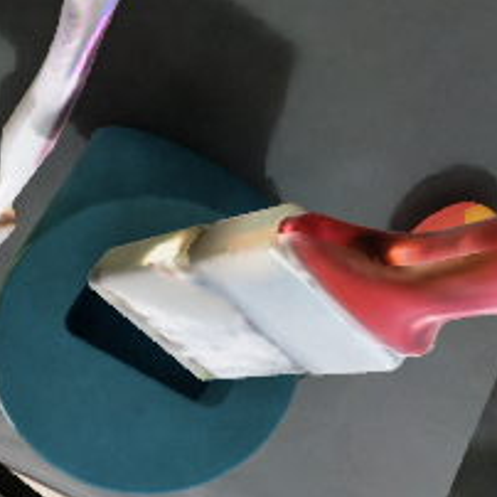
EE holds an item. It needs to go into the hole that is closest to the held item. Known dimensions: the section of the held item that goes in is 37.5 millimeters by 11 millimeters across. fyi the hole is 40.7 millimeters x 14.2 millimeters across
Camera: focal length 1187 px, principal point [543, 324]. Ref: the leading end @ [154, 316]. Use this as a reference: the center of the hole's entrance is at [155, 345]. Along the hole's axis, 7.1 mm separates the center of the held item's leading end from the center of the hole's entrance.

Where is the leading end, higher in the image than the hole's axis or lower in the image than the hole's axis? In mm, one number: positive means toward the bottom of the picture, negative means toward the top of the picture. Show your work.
Leading end at [154, 316], hole at [155, 345]
Gap along the axis ≈ 7.1 mm
Pushed straight in, it lands at [149, 316]
Its miss has a component of 28.3 px toward the top of the picture
Scale that way ≈ 4.3 px/mm
Offset = 28.3 / 4.3 = 6.6 mm
Final answer: -6.6

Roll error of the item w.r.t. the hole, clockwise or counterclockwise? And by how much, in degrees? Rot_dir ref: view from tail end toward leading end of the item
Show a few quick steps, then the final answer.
Across its leading end, its midline runs from [93, 264] to [211, 365]
Matched to the hole, that would run from [87, 273] to [217, 356]
So it's rolled about 8° clockwise
Final answer: clockwise, 8 deg

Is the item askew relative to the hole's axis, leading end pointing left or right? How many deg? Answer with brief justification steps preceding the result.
Leading end at [154, 316]
50 mm back along its center line: [274, 297]
If it were straight, that would be at [198, 314]
The difference has a component of 78.8 px right
At about 5.2 px/mm, that's 78.8 / 5.2 = 15.2 mm
Its tail end leans asin(15.2 / 50) = 18° that way, so its leading end points left
Final answer: left, 18 deg

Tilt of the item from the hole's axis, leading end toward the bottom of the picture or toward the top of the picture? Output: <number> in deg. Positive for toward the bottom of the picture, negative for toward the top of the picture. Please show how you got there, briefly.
Leading end at [154, 316]
50 mm back along its center line: [274, 297]
If it were straight, that would be at [198, 314]
The difference has a component of 18.3 px toward the top of the picture
At about 5.17 px/mm, that's 18.3 / 5.17 = 3.5 mm
Its tail end leans asin(3.5 / 50) = 4° that way, so its leading end points toward the bottom of the picture
Final answer: +4

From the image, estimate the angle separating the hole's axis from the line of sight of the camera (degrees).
9 deg

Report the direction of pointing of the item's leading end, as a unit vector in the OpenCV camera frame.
[-0.71, 0.07, 0.70]

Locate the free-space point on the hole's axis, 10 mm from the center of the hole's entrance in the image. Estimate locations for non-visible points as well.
[163, 345]
